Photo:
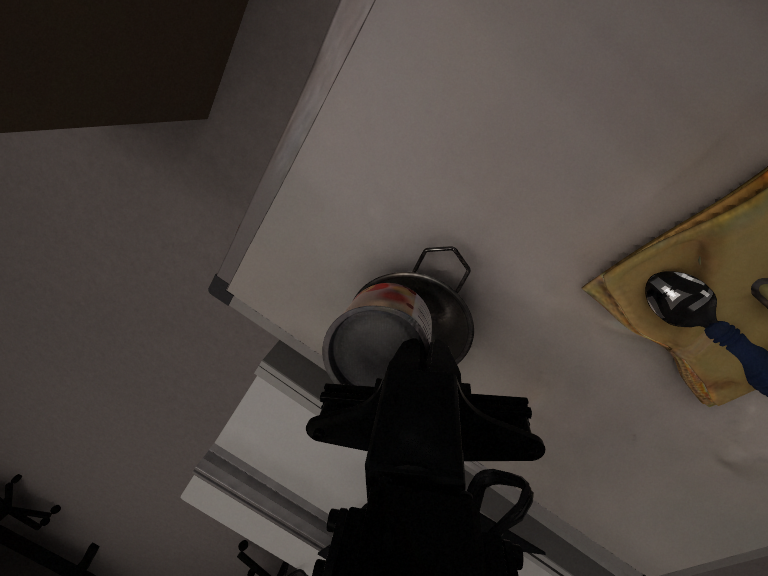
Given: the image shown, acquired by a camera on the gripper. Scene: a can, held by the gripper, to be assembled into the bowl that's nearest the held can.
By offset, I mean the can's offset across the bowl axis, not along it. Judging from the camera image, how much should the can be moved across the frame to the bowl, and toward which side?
15.8 mm toward the right
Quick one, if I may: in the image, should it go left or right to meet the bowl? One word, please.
right
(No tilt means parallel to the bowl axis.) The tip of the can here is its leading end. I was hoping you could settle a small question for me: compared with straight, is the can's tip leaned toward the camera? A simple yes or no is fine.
No
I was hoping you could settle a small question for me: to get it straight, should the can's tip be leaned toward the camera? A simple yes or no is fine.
Yes
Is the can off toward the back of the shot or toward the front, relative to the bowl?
Toward the front
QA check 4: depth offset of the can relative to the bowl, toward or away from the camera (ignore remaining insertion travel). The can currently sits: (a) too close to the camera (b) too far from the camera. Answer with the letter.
a
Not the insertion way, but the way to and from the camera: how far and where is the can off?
7.8 mm too close to the camera
